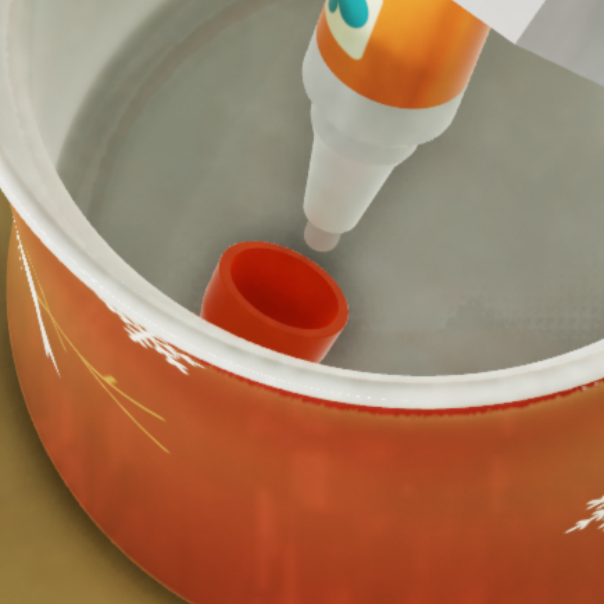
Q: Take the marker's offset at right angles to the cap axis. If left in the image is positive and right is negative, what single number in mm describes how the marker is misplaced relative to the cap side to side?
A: -0.8 mm
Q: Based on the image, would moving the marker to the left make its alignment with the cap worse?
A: No
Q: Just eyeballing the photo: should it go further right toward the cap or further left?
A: It should go further left.
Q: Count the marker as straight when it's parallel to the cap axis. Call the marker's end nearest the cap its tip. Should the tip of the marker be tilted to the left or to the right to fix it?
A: The tip should be tilted to the left.
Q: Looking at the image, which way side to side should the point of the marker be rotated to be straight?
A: Left
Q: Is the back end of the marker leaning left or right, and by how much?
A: Left, 6°
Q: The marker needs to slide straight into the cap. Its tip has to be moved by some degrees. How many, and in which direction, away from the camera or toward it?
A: 14 degrees, toward the camera.
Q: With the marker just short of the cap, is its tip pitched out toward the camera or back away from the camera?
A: Back away from the camera
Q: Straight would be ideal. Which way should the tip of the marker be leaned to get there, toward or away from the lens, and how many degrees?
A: Toward the lens, 14°
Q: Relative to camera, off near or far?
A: Far
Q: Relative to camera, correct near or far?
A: Near
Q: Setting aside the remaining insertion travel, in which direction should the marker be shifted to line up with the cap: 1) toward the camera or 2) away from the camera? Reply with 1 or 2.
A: 1
